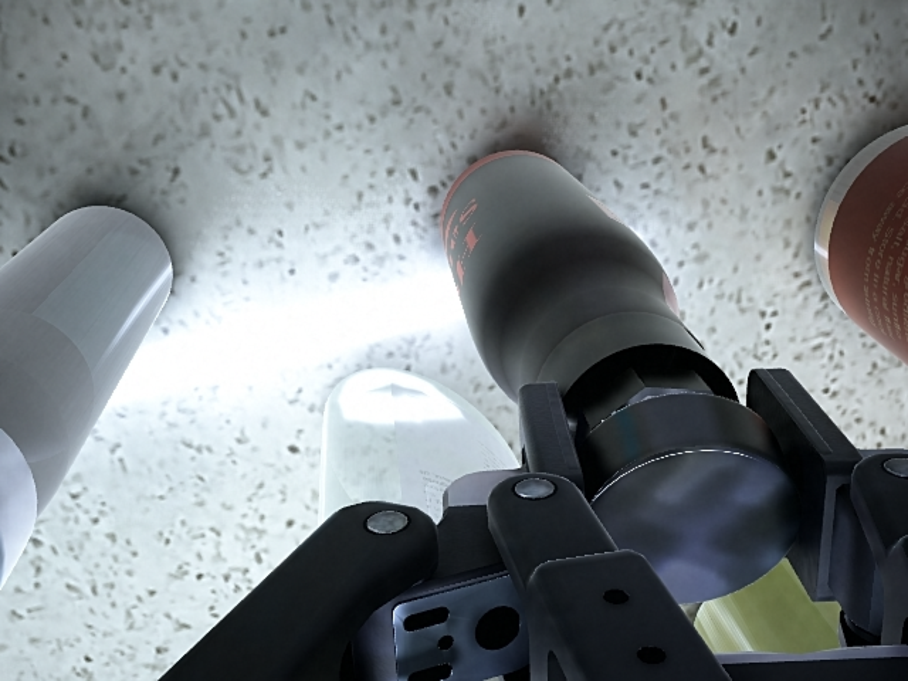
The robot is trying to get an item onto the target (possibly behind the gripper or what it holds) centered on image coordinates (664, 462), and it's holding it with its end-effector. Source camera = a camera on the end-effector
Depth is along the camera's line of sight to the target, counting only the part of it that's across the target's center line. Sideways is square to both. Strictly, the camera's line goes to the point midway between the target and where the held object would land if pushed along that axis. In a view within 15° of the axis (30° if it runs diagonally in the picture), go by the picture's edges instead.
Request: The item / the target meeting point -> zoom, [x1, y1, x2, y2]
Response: [490, 280, 820, 610]
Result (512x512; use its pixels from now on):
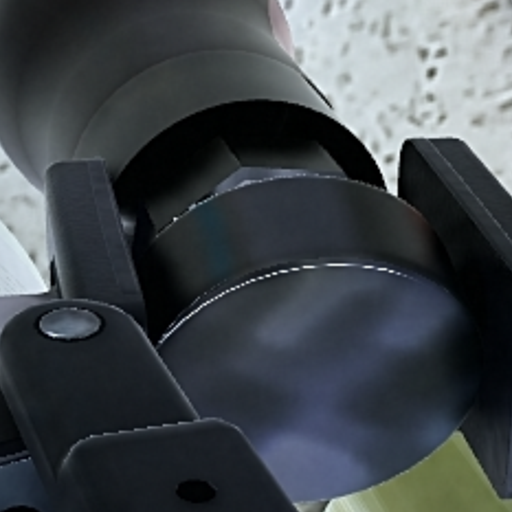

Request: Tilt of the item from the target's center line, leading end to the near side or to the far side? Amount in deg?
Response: 9.8° to the near side

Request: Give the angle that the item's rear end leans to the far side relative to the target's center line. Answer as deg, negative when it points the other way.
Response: 9.8

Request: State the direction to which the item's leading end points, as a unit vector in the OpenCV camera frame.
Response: [-0.02, -0.57, 0.82]

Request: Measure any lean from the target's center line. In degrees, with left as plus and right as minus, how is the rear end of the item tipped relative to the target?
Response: +11.0°

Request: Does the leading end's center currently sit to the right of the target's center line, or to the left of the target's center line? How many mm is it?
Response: 0.1 mm right

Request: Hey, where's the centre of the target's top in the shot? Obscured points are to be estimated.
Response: (271, 283)

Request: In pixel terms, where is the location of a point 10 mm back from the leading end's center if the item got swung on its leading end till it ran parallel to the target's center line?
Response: (315, 350)

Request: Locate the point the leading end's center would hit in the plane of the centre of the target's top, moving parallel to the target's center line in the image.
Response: (271, 281)

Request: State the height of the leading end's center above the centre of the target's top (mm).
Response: 3.9

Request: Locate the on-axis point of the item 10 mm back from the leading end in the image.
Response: (304, 372)

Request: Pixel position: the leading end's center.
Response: (283, 300)

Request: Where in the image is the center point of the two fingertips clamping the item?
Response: (249, 227)
